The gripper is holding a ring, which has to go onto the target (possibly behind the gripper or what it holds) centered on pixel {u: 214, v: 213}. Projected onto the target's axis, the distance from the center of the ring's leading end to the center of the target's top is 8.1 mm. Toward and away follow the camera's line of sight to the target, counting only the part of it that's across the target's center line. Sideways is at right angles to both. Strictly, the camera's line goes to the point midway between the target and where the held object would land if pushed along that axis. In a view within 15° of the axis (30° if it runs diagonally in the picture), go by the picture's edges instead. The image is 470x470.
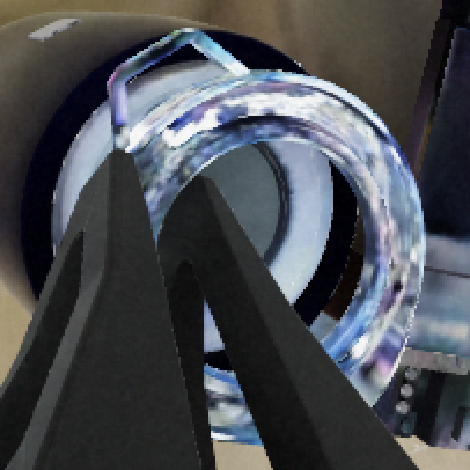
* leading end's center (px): (247, 246)
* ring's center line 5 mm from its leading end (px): (259, 253)
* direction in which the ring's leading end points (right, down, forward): [-0.30, -0.10, 0.95]
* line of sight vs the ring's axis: 30°
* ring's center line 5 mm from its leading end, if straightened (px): (259, 252)
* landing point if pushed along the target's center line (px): (229, 236)
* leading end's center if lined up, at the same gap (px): (232, 223)

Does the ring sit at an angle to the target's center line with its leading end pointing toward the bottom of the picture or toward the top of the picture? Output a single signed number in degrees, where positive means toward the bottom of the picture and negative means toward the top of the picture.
-1

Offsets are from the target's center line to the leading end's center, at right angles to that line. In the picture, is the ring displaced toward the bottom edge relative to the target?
Yes

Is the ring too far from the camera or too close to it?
Too far from the camera, by 5 mm.

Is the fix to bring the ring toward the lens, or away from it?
Toward the lens, 5 mm.
